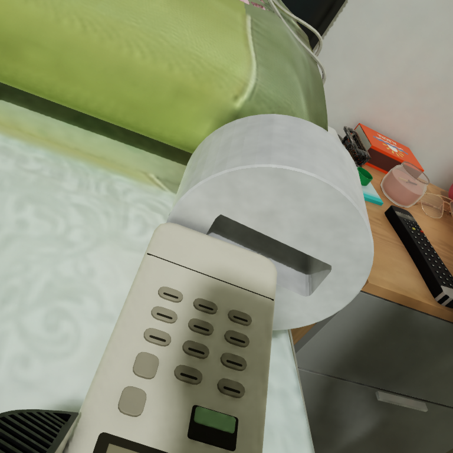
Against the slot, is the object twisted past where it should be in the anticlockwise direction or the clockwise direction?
anticlockwise
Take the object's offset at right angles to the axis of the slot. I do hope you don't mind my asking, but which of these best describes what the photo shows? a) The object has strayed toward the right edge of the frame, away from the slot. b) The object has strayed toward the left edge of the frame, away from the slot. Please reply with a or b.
b
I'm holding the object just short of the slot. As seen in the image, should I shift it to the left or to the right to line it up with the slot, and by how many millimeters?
To the right, 24 mm
